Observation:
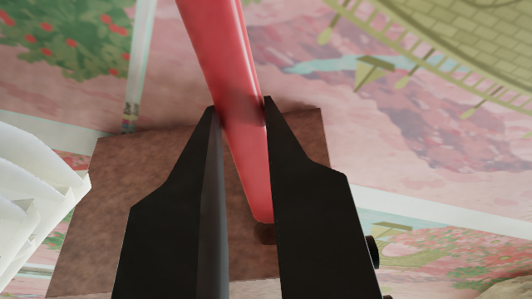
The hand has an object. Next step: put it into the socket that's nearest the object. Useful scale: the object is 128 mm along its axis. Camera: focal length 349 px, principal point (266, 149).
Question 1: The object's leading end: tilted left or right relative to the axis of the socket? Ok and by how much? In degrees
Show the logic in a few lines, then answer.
Leading end at (274, 220)
50 mm back along its center line: (250, 142)
If it were straight, that would be at (248, 143)
The difference has a component of 2.4 px right
At about 3.59 px/mm, that's 2.4 / 3.59 = 0.7 mm
Its rear end leans asin(0.7 / 50) = 1° that way, so its leading end points left
Answer: Left, 1 degree

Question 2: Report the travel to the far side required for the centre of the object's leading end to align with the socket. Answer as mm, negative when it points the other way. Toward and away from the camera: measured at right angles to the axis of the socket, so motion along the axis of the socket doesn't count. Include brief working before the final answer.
Leading end at (274, 220), socket at (278, 230)
Gap along the axis ≈ 1.5 mm
Pushed straight in, it lands at (274, 222)
Its miss has a component of 9.1 px to the far side
Scale that way ≈ 2.36 px/mm
Offset = 9.1 / 2.36 = 3.9 mm
Answer: -3.9
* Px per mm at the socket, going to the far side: 2.4
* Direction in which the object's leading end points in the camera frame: [0.15, 0.60, 0.79]
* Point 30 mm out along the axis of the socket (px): (266, 192)
